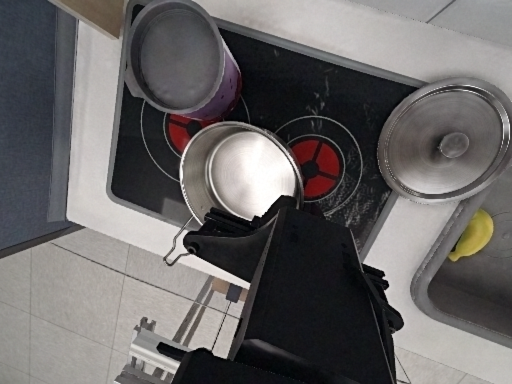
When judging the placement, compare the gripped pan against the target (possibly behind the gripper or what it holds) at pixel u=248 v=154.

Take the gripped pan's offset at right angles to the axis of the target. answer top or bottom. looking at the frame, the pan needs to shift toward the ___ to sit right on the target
top
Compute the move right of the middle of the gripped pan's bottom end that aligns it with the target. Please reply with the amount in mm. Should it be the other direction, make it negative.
-5.4
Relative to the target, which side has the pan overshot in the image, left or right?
Right
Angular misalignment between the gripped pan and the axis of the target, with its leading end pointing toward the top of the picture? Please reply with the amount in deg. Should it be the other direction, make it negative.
10
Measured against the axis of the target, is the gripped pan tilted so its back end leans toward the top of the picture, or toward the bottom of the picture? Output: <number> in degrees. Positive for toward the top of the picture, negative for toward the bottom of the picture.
-10
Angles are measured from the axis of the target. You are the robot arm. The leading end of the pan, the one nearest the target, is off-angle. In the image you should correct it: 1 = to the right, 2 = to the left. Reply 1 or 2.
2
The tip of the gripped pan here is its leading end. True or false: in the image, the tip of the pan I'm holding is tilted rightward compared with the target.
True
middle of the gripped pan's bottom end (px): (250, 180)
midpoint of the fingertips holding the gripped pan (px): (296, 209)
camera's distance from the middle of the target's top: 18.5 cm
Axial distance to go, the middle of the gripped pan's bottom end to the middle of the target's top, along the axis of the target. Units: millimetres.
Can't tell exactly from nearly end-on: probably 7 to 27 mm. A look from the side would settle it.
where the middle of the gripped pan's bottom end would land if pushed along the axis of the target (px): (253, 176)
